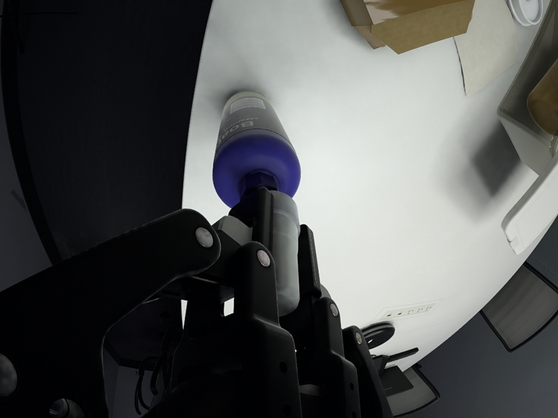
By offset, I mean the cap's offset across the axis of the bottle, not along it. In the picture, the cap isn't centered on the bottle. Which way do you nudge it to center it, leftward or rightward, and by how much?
Leftward, 3.9 mm
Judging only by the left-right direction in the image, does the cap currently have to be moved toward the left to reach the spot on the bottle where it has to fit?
Yes
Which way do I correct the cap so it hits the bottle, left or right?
left
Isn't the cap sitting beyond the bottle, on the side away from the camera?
Yes
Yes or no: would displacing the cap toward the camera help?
Yes
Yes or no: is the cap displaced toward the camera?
No
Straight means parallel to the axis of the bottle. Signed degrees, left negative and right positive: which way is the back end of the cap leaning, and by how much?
-7°
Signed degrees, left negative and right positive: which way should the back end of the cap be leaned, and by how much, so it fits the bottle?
+7°
